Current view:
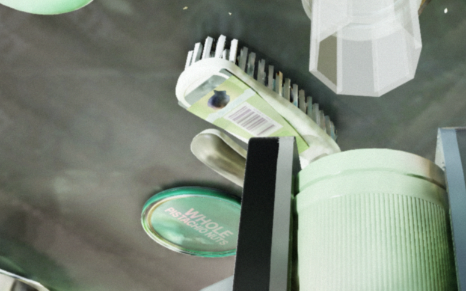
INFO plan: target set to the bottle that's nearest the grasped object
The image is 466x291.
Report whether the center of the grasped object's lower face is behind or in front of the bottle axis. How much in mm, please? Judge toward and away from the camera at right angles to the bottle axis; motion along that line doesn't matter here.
behind, 5.3 mm
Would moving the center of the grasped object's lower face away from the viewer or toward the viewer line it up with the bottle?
toward
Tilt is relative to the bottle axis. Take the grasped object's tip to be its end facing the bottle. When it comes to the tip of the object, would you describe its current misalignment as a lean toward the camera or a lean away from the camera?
Toward
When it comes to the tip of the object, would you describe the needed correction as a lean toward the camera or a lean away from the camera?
Away
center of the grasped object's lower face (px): [369, 189]
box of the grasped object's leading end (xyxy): [291, 147, 449, 223]
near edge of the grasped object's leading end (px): [368, 147]
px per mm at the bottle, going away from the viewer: 4.0
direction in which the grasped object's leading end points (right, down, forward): [0.02, -0.80, 0.60]
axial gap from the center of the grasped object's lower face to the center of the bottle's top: 24.4 mm
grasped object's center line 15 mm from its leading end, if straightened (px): [373, 276]
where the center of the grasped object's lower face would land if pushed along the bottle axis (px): [365, 79]
